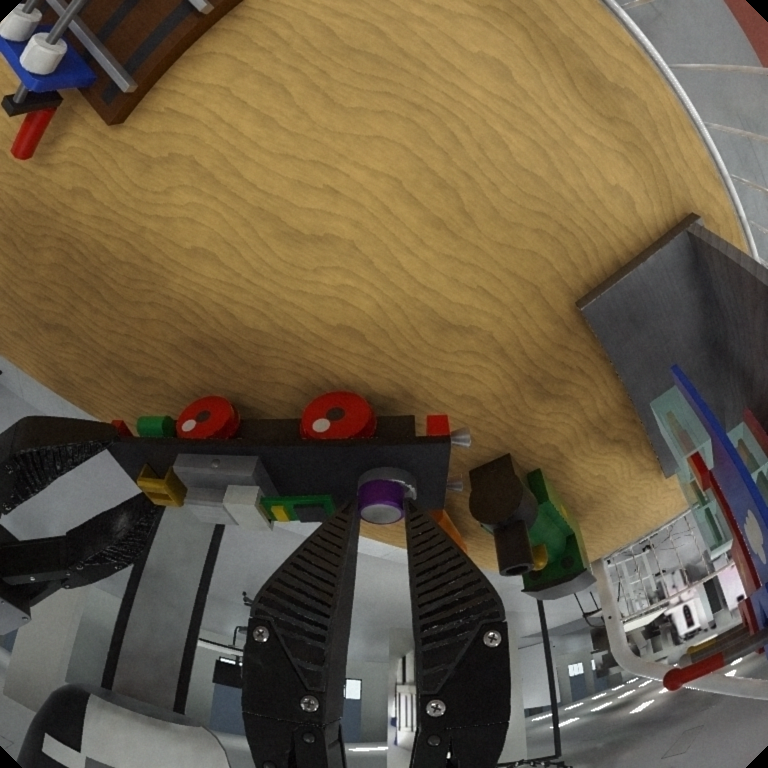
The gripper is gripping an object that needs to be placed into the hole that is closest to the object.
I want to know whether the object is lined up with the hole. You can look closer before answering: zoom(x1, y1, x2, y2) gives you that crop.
zoom(330, 440, 450, 560)
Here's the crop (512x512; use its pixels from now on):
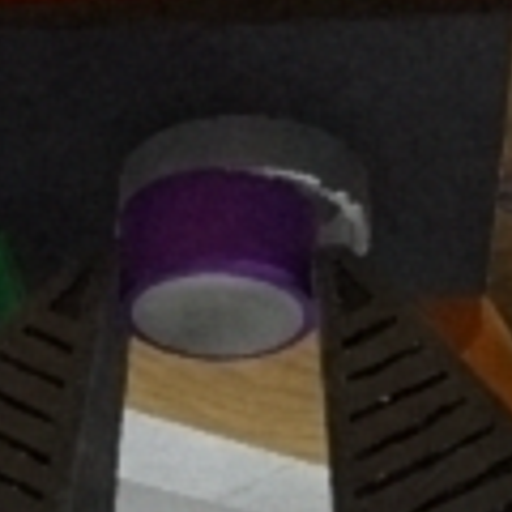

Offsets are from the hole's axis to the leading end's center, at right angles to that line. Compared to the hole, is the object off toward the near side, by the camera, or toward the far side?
Toward the near side, 3 mm.

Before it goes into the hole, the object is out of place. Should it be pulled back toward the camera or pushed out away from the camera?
Pushed out

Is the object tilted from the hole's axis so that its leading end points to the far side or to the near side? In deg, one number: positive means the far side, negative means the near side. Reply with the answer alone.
0.4

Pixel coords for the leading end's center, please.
(220,220)

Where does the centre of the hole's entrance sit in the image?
(243,238)

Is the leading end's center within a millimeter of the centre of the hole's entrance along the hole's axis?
Yes

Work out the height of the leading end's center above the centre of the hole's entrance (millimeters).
0

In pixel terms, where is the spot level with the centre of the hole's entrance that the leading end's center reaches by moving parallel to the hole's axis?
(220,218)

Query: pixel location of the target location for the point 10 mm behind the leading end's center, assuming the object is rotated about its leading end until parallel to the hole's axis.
(218,317)
